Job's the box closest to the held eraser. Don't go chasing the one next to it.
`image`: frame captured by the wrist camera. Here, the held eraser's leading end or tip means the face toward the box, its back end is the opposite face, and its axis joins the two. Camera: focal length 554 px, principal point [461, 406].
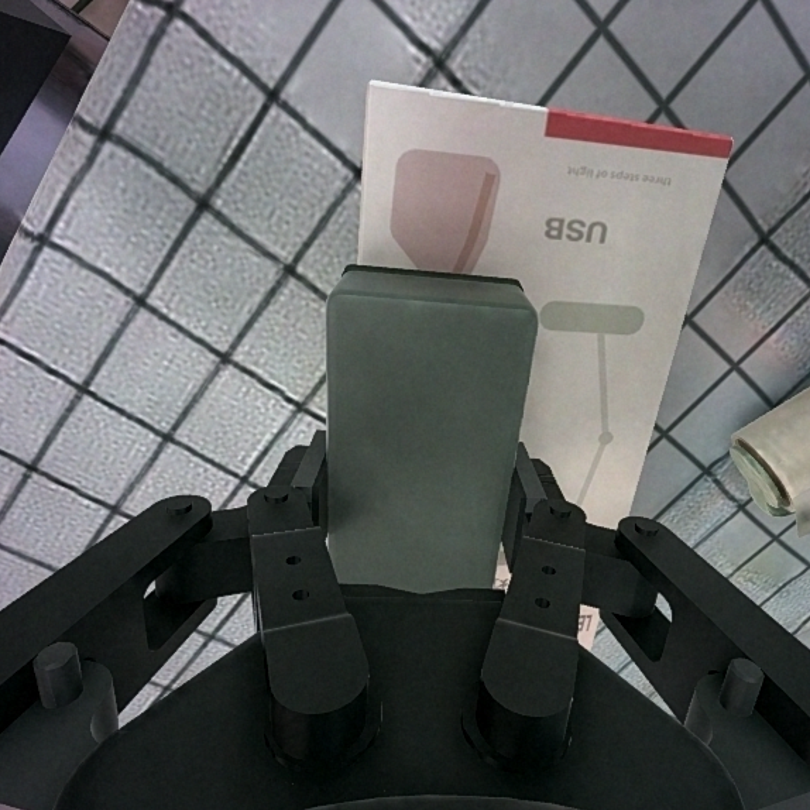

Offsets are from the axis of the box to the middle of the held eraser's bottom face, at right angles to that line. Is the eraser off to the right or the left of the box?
It's off to the left.
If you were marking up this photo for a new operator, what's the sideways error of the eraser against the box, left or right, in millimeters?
Left, 25.4 mm
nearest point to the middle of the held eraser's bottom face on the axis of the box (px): [506, 461]
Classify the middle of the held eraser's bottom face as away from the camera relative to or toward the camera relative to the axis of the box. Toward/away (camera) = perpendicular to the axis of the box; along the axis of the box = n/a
toward
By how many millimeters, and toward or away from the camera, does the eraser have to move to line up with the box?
13.7 mm away from the camera.
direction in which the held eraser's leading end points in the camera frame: [-0.05, -0.45, 0.89]
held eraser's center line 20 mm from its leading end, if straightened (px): [424, 482]
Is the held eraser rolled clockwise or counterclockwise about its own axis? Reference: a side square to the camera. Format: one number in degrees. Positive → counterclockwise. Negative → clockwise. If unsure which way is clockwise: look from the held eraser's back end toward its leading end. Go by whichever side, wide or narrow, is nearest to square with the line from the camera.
-3
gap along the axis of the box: 3.6 mm
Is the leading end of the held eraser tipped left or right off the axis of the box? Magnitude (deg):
right, 5°
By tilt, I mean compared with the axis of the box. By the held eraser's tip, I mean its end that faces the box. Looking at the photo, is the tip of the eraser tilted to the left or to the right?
To the right.
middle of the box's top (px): [504, 456]
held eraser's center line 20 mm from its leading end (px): [419, 484]
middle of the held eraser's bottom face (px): [420, 447]
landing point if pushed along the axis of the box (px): [419, 441]
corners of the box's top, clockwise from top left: [357, 78], [740, 129], [587, 668], [344, 679]
